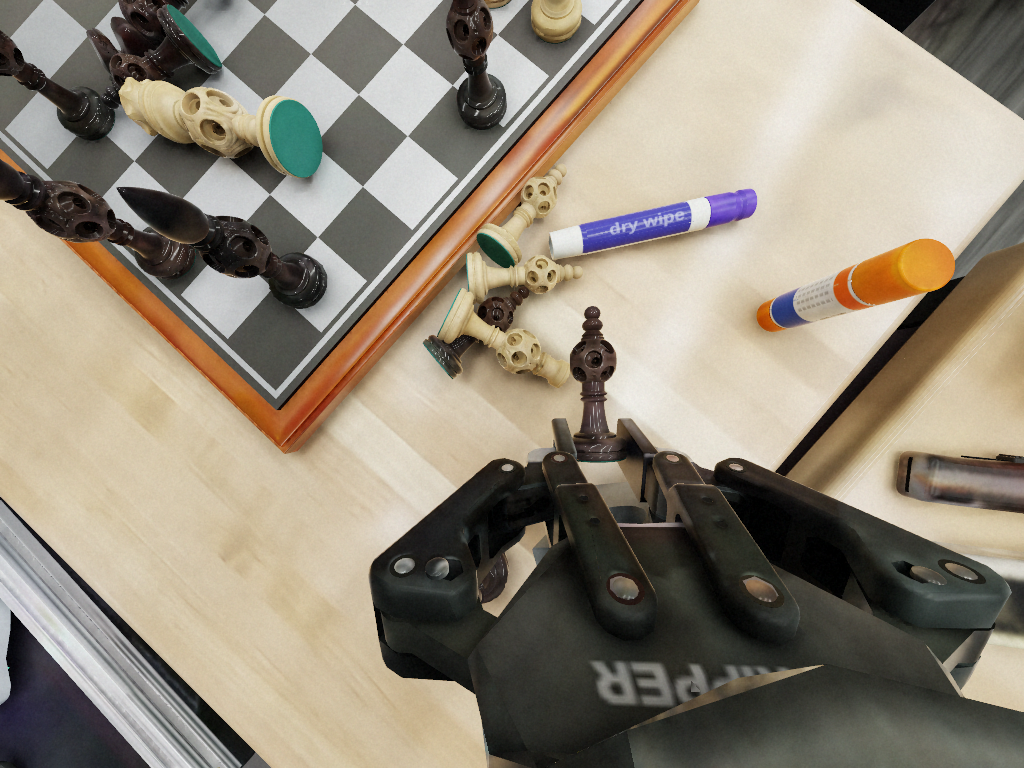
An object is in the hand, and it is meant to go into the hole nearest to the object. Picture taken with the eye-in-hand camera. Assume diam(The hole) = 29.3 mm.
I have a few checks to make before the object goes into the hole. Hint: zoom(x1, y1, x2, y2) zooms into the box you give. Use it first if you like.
zoom(480, 290, 800, 610)
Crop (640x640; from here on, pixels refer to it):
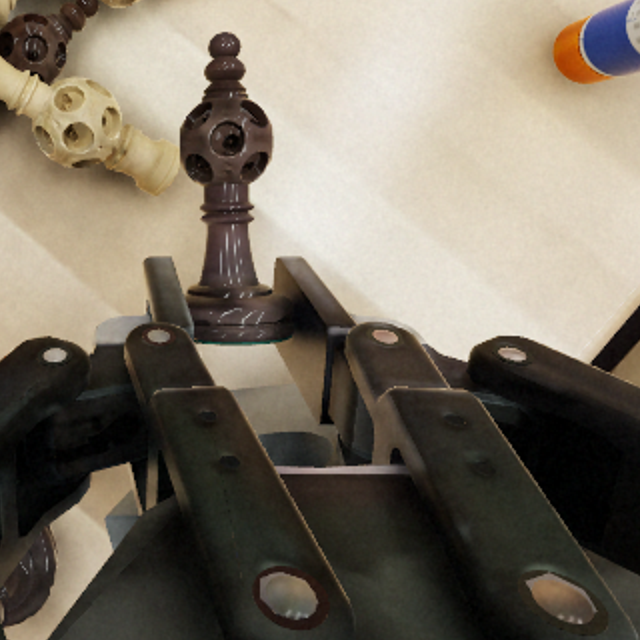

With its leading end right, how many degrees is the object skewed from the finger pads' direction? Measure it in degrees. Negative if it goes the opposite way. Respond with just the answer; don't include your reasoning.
1

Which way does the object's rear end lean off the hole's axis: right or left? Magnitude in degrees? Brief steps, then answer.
Leading end at (229, 334)
50 mm back along its center line: (222, 115)
If it were straight, that would be at (168, 124)
The difference has a component of 54.7 px right
At about 4.43 px/mm, that's 54.7 / 4.43 = 12.3 mm
Its rear end leans asin(12.3 / 50) = 14° that way, so its leading end points left
So: right, 14°

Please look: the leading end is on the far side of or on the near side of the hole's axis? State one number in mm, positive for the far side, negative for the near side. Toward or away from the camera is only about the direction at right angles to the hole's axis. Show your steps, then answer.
Leading end at (229, 334), hole at (263, 459)
Gap along the axis ≈ 26.6 mm
Pushed straight in, it lands at (263, 449)
Its miss has a component of 9.6 px to the far side
Scale that way ≈ 1.77 px/mm
Offset = 9.6 / 1.77 = 5.4 mm
So: 5.4
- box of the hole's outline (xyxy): [197, 431, 332, 490]
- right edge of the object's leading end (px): (295, 335)
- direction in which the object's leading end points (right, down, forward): [0.02, 1.00, -0.04]
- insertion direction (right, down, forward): [0.27, 0.96, -0.05]
